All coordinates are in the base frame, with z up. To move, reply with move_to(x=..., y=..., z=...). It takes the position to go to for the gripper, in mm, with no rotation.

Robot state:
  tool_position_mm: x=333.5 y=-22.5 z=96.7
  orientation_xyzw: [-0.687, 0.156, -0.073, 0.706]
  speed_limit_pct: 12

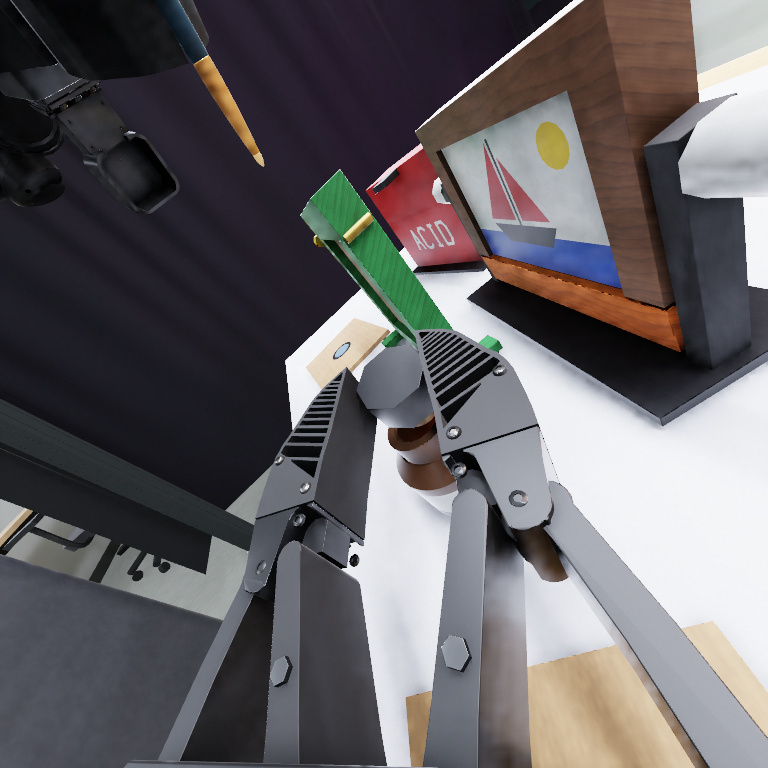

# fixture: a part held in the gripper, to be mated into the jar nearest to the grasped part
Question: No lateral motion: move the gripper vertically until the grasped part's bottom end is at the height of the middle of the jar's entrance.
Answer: move_to(x=333.5, y=-22.5, z=92.6)
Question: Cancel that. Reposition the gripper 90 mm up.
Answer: move_to(x=333.5, y=-22.5, z=186.7)
